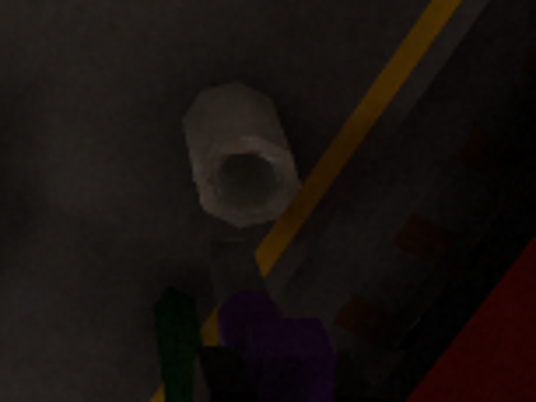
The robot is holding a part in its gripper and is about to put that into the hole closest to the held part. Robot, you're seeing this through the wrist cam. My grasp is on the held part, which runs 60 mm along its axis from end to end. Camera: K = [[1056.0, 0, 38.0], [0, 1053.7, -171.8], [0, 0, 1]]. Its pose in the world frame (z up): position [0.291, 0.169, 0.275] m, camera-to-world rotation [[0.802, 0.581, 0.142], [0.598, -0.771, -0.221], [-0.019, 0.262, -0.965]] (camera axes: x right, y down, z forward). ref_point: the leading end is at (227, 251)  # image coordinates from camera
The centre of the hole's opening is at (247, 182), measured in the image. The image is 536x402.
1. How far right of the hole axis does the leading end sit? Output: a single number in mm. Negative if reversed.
-8
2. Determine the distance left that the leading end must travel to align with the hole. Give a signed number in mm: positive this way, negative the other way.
-8
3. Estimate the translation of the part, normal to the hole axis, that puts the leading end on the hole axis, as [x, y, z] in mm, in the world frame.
[2.3, 8.2, 0.0]
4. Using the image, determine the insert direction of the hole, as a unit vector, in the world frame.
[0.00, 0.00, -1.00]
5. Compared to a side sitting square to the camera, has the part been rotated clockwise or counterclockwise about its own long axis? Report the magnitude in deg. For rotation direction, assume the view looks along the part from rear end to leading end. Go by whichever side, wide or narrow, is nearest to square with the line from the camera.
Clockwise, 18°
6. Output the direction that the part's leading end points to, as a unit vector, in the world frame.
[0.06, -0.11, -0.99]
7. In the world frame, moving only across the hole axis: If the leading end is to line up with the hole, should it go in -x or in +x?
+x
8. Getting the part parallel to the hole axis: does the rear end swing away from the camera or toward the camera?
Away
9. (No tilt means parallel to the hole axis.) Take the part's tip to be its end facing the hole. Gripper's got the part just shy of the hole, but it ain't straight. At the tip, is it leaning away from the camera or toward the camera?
Away
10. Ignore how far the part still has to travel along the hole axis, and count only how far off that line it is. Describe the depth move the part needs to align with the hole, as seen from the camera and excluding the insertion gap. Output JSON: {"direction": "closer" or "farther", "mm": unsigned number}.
{"direction": "closer", "mm": 3}
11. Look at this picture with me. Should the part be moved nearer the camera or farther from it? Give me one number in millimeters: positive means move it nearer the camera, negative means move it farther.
+3 mm
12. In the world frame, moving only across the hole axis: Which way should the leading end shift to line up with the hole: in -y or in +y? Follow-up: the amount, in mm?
+y, 8 mm
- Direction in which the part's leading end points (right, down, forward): [0.01, -0.14, 0.99]
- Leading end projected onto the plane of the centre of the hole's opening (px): (215, 202)
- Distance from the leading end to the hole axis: 9 mm
